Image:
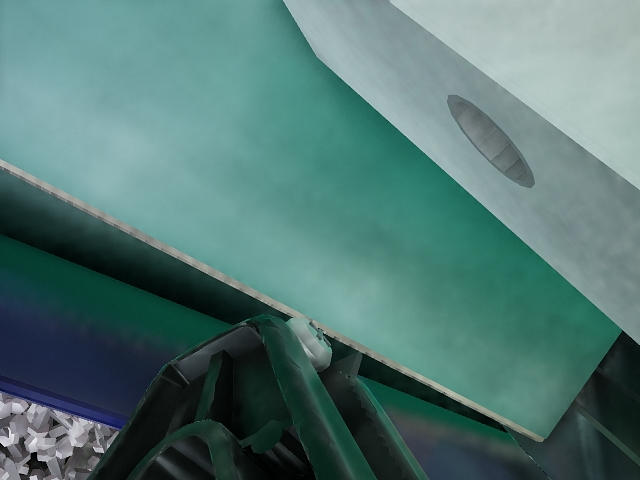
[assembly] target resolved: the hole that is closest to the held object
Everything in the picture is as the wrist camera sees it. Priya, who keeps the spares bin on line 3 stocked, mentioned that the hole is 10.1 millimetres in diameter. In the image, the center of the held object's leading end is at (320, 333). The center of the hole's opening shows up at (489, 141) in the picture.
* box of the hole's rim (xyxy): [453, 101, 527, 181]
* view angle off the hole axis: 76°
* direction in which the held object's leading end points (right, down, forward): [0.77, -0.64, -0.10]
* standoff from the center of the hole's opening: 25 mm
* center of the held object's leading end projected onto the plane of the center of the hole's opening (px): (509, 163)
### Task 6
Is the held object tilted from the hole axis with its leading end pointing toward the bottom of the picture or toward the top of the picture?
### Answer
down
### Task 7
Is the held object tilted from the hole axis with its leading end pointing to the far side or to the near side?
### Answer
near side
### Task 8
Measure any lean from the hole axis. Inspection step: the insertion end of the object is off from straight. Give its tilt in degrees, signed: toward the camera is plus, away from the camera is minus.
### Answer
5°
